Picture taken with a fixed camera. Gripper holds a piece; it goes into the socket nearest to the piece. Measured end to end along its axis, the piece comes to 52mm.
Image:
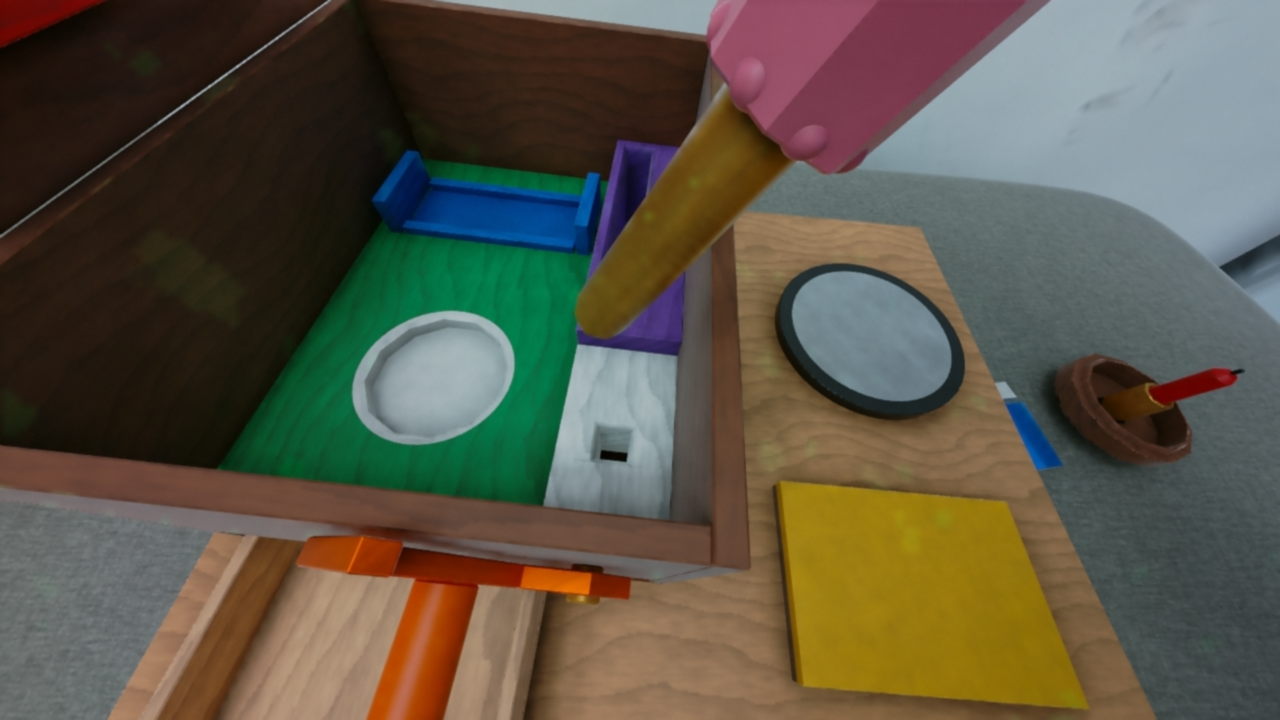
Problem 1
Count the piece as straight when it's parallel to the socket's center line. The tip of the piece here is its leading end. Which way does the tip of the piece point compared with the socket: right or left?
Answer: Left
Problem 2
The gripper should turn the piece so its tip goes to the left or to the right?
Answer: So the tip goes to the right.
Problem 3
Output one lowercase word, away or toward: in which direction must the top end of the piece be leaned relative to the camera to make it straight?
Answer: away
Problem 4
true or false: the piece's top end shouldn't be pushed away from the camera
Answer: false
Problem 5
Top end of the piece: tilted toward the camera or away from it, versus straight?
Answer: Toward
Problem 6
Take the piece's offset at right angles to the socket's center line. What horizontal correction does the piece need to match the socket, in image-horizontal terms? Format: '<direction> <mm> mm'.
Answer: right 3 mm
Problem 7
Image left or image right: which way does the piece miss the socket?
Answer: Image left
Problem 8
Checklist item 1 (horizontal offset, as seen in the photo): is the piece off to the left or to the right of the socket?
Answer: Left
